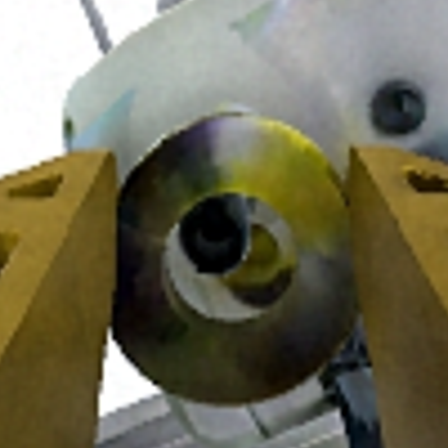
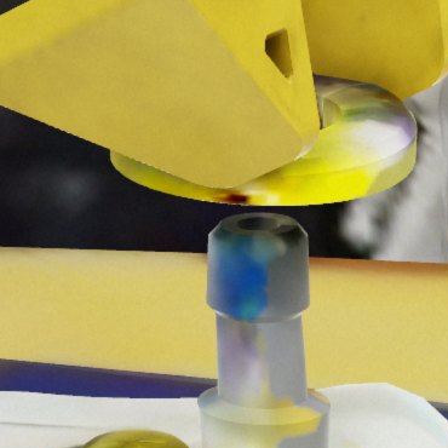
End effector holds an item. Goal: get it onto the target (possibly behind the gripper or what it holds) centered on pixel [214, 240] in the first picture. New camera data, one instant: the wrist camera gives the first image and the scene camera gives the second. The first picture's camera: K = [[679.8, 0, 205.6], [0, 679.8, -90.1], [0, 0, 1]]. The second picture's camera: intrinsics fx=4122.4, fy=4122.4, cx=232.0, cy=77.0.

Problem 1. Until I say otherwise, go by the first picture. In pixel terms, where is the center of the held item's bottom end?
[228, 248]
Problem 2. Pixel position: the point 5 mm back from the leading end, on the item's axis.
[228, 263]
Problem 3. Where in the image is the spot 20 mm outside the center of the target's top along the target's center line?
[208, 306]
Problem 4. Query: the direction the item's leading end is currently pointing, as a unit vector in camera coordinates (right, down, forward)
[0.04, 0.11, 0.99]
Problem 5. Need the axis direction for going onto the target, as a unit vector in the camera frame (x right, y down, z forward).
[0.04, 0.08, 1.00]
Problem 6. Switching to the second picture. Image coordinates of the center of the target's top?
[258, 224]
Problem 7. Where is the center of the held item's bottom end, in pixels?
[266, 157]
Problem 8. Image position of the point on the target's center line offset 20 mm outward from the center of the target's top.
[257, 62]
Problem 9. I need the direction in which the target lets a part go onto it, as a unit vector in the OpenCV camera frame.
[0.01, 0.96, 0.28]
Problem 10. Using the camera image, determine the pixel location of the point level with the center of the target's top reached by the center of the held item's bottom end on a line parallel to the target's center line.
[266, 232]
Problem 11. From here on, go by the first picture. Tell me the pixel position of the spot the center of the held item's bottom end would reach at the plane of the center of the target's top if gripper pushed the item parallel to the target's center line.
[229, 223]
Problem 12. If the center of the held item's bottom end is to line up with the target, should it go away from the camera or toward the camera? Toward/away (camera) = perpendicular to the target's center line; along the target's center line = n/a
Away
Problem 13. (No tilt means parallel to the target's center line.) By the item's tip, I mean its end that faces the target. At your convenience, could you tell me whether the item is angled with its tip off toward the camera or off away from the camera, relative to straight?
Away
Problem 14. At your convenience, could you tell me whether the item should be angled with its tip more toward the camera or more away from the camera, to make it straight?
Toward
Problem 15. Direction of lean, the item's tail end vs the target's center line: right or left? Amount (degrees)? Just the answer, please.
0.0°
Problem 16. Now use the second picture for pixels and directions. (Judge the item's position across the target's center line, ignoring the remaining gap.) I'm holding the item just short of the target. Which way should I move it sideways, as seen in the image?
Left.
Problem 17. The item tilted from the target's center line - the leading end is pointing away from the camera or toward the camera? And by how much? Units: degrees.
0.9° away
